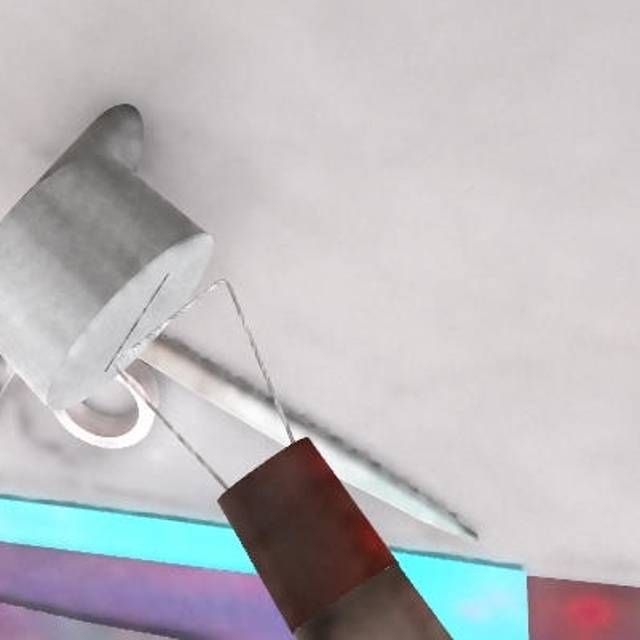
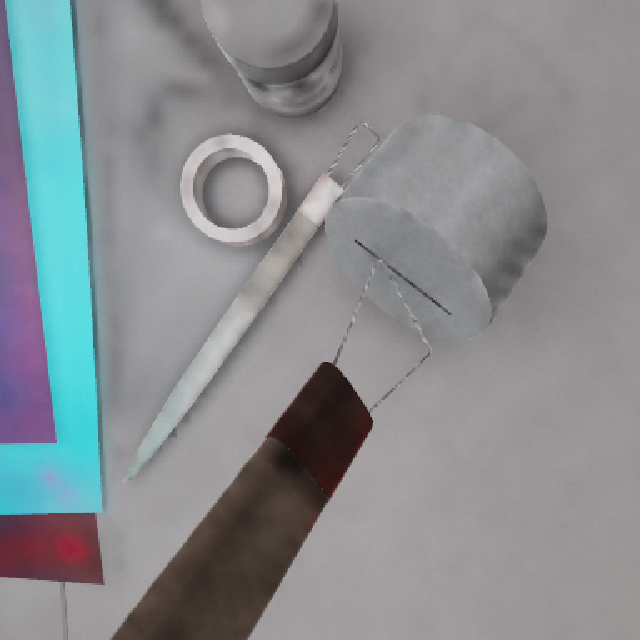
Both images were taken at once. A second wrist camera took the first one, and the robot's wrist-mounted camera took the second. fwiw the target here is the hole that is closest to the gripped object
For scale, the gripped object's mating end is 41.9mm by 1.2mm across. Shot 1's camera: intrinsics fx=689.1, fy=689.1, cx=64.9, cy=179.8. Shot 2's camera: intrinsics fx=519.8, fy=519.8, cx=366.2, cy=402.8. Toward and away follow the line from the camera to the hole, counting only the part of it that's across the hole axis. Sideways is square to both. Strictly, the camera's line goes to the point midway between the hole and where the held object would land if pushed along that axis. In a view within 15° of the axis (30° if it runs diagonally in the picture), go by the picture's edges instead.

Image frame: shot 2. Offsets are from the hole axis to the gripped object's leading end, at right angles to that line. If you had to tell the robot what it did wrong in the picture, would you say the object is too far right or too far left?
I'd say it's too far right.
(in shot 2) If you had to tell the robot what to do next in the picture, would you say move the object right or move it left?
I'd say move it left.
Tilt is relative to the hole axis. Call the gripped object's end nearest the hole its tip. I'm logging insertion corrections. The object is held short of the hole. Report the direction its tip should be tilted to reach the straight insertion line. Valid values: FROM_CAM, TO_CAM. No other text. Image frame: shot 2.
TO_CAM
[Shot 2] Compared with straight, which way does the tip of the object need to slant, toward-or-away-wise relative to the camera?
Toward the camera
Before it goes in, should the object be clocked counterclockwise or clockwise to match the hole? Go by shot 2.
counterclockwise
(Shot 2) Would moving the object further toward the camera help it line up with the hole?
Yes
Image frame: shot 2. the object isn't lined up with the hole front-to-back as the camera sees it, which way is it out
back, away from the camera
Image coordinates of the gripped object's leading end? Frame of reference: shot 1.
(166, 319)
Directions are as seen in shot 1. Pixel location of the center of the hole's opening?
(135, 325)
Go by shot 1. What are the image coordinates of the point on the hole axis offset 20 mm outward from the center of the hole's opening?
(185, 374)
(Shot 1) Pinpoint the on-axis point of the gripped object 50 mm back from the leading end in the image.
(266, 476)
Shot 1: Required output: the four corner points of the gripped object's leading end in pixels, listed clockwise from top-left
(111, 360), (222, 276), (223, 277), (113, 361)
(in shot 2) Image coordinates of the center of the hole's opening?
(403, 277)
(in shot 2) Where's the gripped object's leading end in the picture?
(407, 305)
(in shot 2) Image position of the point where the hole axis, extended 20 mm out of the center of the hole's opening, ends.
(372, 320)
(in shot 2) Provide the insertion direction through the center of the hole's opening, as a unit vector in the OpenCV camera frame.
[0.56, -0.79, 0.24]
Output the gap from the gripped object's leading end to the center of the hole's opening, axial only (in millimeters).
6 mm
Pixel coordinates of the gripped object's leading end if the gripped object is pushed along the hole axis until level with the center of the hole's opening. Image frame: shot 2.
(416, 293)
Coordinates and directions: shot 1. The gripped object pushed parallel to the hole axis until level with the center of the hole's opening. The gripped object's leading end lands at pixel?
(151, 305)
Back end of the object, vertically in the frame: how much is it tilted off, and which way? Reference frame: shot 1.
13°, down
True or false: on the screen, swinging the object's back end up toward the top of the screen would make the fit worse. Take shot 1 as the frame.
False
